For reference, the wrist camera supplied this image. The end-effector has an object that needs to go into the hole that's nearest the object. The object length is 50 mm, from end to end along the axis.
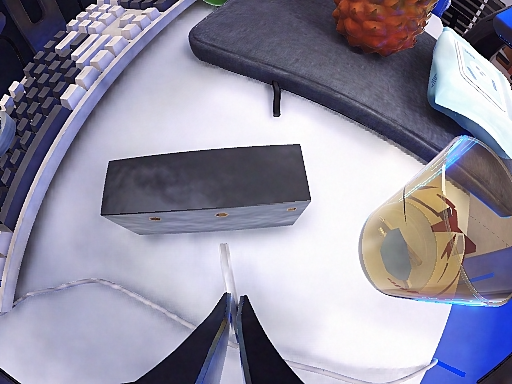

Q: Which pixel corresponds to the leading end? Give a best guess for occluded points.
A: [223, 244]

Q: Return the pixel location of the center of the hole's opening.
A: [221, 214]

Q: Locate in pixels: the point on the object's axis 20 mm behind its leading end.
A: [229, 282]

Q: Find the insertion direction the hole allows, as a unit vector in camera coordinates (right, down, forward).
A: [-0.09, -0.93, 0.36]

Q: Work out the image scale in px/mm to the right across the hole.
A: 2.0

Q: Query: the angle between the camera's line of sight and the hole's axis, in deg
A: 74

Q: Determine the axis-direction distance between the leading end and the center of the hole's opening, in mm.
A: 14.1

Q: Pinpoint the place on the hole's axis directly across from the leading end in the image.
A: [223, 242]

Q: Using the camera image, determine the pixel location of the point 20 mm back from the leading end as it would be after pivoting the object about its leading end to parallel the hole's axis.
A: [225, 283]

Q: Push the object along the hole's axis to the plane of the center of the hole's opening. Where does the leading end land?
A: [221, 218]

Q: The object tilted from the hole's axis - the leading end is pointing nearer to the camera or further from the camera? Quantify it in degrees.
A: 10° further

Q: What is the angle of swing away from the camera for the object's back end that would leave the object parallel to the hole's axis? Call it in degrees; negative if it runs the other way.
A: 10

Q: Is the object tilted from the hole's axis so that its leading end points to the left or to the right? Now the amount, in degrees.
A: 5° left

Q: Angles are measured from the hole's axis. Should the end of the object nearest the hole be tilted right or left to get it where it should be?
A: right

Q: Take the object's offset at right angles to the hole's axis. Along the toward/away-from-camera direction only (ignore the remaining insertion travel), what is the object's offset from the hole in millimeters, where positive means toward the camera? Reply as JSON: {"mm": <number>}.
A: {"mm": -6.3}

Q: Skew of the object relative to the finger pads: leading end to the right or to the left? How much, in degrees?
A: 10° left

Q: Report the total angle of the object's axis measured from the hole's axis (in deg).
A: 11
